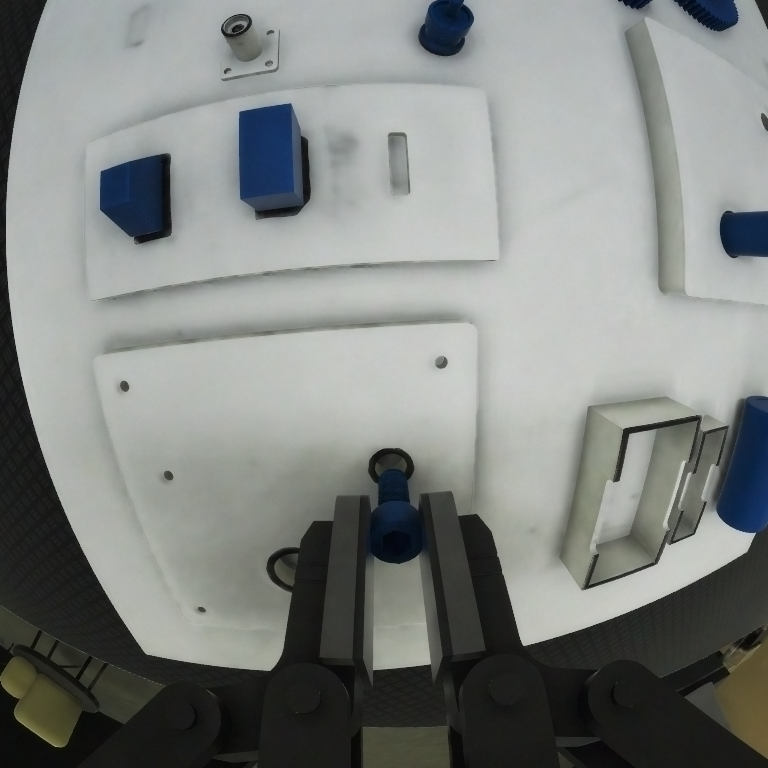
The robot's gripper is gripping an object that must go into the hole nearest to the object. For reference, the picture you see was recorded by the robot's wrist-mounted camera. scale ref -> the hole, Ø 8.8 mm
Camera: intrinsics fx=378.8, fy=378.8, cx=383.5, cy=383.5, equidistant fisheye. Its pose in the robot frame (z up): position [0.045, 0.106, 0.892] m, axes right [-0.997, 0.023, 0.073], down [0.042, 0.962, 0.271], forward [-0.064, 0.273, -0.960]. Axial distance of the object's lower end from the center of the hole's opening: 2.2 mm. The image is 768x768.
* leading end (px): (392, 480)
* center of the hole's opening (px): (391, 468)
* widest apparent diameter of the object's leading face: 29 px
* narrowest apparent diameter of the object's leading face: 25 px
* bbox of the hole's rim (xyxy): [375, 453, 406, 481]
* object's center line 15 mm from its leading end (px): (394, 510)
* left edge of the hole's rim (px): (375, 470)
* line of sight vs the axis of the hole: 29°
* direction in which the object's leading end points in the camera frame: [-0.01, -0.26, 0.97]
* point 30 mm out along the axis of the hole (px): (403, 534)
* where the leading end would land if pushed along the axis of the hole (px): (392, 476)
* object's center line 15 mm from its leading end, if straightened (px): (398, 510)

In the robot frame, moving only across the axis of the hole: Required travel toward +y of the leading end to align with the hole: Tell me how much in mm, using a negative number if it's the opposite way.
-2.7

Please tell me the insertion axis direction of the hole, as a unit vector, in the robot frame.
[0.00, 0.00, -1.00]

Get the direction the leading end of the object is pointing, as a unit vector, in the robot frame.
[-0.07, 0.01, -1.00]

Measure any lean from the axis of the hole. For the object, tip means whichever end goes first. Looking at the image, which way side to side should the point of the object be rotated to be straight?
Left

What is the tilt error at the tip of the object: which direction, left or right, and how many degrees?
Right, 4°

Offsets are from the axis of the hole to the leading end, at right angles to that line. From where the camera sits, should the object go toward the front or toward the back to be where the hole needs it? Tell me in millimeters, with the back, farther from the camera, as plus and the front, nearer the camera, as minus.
-2.8 mm

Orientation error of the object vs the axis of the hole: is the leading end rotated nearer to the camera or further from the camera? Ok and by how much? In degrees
1° further
